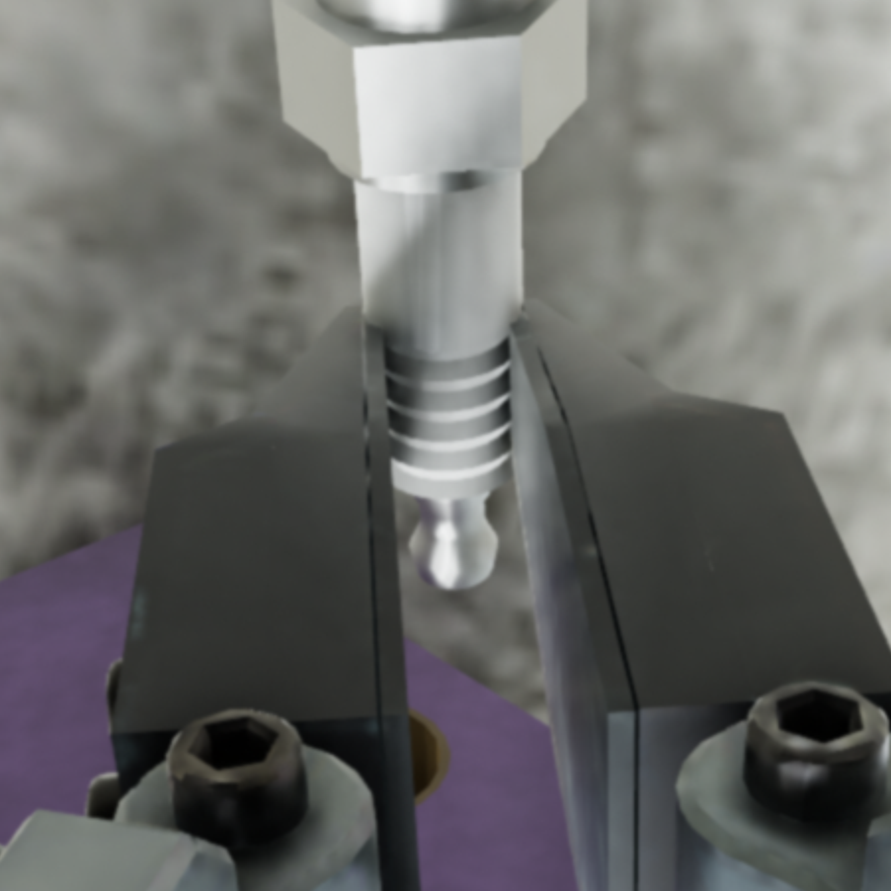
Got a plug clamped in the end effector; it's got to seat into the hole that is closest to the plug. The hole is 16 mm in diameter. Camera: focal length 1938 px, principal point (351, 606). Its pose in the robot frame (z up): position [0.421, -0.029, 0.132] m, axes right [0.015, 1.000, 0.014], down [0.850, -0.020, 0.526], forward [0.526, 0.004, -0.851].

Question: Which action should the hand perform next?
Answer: Swing the plug's rear end 8.9° away from the camera, pivoting on its leading end. Move the plug 10 mm left and 3 mm away from the camera. Then push it straight in.
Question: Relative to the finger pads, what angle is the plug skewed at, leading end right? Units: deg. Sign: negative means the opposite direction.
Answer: 0.4
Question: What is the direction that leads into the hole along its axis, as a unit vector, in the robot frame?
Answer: [1.00, 0.04, 0.00]
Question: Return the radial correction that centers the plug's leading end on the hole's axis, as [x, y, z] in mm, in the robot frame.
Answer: [0.4, -9.5, -2.6]
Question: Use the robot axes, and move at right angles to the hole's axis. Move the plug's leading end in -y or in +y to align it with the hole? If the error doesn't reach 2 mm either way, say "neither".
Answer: -y
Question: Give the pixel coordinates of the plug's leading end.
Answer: (454, 564)
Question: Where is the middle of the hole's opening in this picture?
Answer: (339, 758)
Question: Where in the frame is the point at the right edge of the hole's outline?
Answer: (440, 753)
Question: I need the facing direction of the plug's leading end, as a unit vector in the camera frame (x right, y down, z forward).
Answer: [0.07, 0.76, 0.65]
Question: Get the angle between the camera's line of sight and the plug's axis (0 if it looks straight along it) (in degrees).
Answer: 50.5°
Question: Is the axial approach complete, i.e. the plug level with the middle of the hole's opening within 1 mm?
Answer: No
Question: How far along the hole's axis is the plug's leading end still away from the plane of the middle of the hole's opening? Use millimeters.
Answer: 19 mm
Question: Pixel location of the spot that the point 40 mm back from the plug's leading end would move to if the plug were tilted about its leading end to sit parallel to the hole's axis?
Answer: (437, 11)
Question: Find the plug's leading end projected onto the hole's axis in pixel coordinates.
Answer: (324, 553)
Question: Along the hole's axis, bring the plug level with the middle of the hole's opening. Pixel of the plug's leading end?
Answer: (460, 772)
